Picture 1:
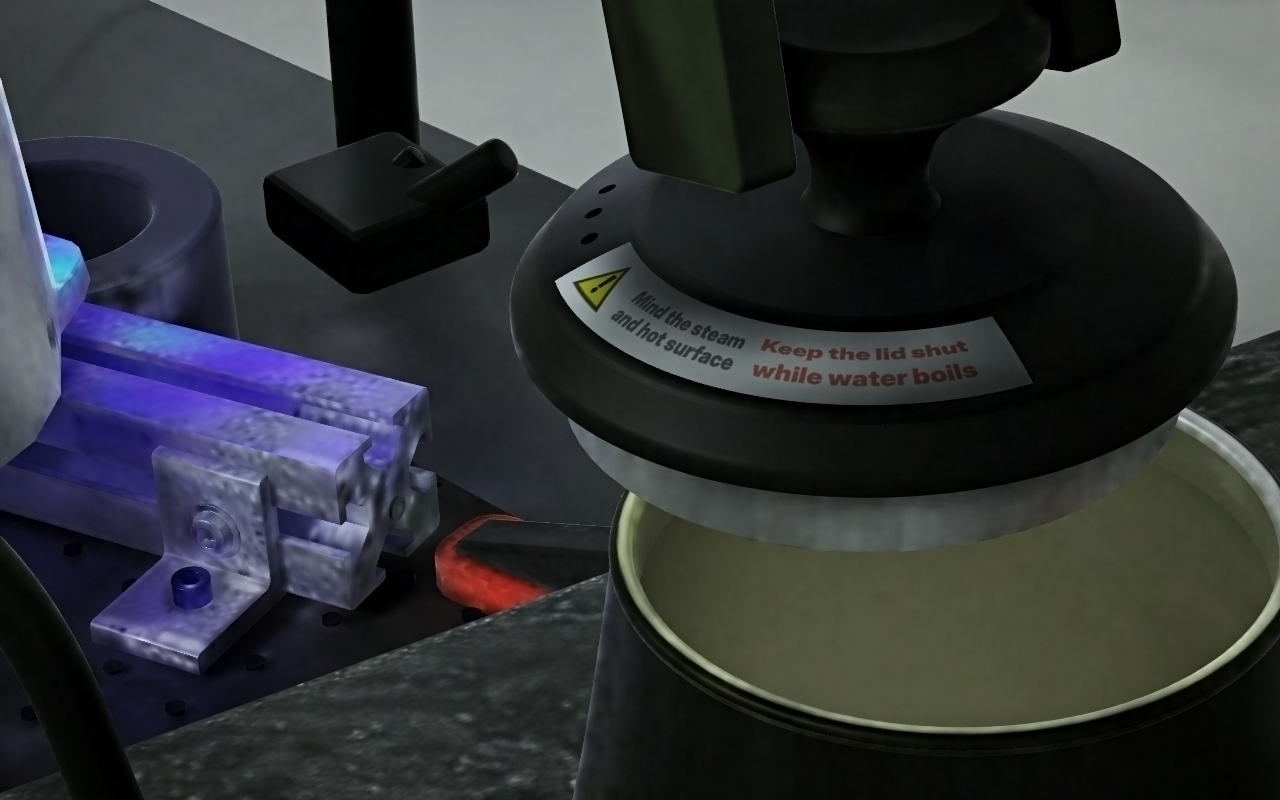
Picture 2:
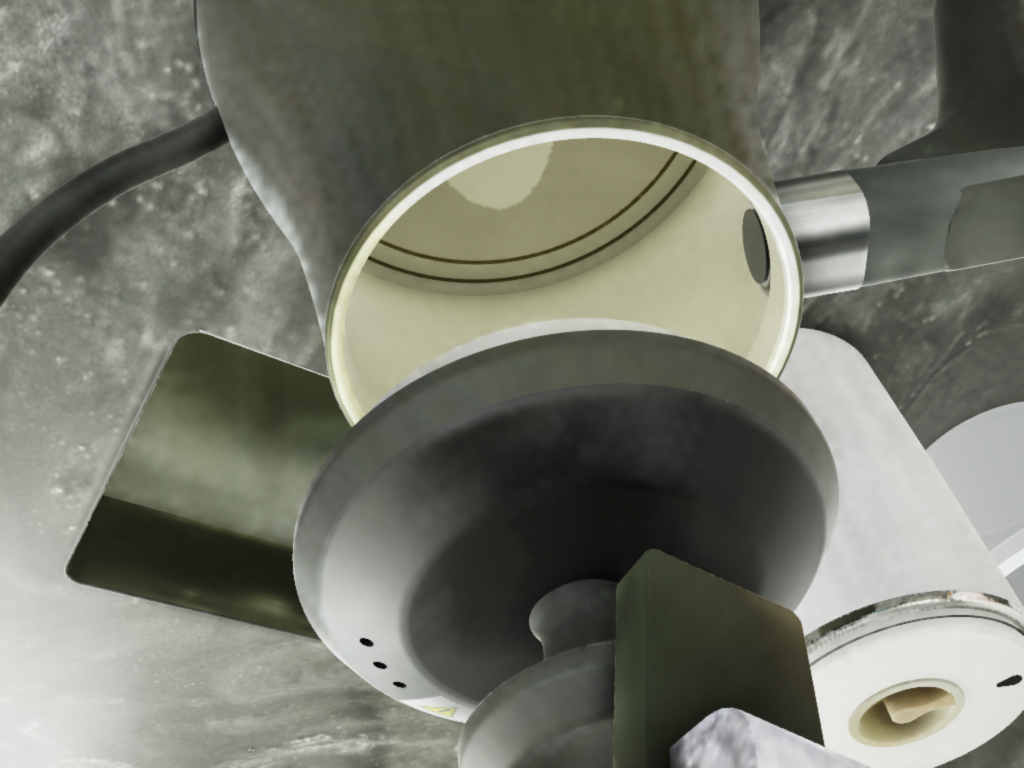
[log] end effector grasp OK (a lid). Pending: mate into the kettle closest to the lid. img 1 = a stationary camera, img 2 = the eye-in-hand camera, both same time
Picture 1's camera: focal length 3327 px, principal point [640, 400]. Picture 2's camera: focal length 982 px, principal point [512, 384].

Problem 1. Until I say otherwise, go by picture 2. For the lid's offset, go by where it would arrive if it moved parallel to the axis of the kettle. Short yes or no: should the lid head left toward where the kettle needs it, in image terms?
No
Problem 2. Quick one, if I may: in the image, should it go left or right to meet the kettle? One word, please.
right
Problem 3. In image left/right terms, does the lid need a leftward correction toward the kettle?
No
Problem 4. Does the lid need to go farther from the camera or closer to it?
Closer to the camera, by 8.7 mm.
